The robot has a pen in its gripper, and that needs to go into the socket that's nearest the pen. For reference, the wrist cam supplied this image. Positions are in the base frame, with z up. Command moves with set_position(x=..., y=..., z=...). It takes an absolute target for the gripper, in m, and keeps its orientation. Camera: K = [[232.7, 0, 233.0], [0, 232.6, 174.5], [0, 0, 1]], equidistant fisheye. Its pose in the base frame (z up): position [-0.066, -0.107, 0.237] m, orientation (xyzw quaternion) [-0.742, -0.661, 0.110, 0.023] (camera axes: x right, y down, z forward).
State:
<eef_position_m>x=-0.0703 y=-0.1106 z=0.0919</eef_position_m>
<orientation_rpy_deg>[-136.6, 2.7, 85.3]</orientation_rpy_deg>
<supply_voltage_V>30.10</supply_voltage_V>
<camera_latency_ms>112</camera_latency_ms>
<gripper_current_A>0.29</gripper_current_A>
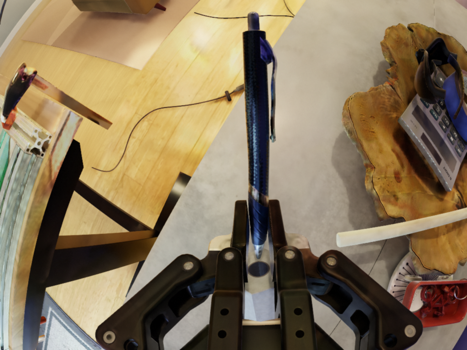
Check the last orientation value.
[-136.6, 2.7, 85.3]

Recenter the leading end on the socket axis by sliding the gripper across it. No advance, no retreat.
set_position(x=-0.0663, y=-0.1112, z=0.0977)
